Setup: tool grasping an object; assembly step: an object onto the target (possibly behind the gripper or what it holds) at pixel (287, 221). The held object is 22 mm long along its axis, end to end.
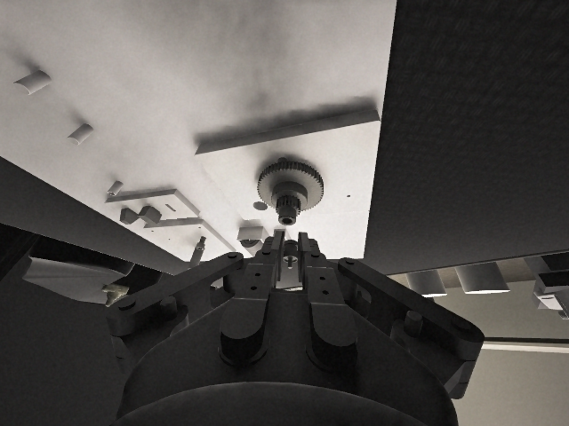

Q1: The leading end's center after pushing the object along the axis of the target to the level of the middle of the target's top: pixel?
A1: (292, 227)
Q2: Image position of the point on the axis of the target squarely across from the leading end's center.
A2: (285, 238)
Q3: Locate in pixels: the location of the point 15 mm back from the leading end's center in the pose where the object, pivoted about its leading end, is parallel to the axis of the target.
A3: (289, 260)
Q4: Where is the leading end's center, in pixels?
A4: (291, 243)
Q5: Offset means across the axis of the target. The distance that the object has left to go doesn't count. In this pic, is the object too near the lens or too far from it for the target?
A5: Too far
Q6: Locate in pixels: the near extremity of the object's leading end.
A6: (291, 239)
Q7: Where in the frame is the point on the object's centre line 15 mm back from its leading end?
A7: (290, 260)
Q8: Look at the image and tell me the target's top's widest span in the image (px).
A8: 18
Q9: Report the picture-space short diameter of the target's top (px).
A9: 10
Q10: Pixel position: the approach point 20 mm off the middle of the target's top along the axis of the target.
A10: (284, 242)
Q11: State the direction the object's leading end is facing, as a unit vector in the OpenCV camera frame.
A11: [0.07, -0.77, 0.63]
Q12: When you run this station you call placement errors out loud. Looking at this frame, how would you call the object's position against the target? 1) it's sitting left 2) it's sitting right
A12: 2
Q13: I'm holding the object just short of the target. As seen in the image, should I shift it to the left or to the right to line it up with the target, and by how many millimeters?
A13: To the left, 5.1 mm
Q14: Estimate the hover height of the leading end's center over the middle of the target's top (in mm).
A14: 16.1
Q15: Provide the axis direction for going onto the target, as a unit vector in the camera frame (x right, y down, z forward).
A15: [0.09, -0.82, 0.57]
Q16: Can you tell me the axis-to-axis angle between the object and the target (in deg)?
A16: 5
